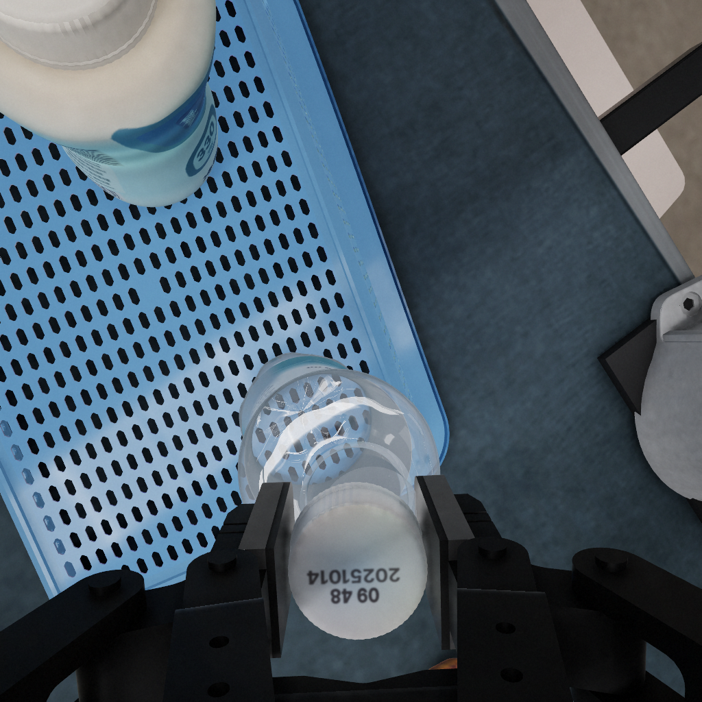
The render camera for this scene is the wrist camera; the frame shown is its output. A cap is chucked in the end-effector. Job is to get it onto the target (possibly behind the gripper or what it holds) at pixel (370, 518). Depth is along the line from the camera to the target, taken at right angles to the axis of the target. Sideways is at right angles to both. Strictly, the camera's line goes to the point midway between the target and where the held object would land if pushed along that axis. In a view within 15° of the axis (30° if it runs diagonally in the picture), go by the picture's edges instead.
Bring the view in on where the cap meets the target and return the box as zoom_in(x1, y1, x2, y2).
zoom_in(250, 380, 490, 620)
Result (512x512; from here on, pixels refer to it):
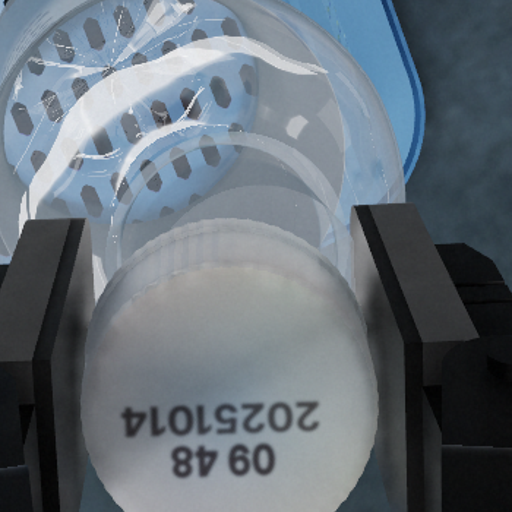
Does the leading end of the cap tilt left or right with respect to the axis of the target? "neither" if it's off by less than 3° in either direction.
right
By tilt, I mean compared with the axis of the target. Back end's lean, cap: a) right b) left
b
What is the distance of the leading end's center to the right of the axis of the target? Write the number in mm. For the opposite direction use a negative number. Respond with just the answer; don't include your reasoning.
-6
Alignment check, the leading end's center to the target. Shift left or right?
right
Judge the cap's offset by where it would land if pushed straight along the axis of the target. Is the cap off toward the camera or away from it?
away
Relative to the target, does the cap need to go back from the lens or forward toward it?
Forward toward the lens, 3 mm.
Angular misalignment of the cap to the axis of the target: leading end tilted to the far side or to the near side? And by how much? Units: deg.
far side, 6°
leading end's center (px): (227, 358)
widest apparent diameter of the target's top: 230 px
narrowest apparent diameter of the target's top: 214 px
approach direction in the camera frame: [-0.18, -0.07, 0.98]
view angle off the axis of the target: 22°
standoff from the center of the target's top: 4 mm
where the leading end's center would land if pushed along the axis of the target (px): (220, 345)
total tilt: 10°
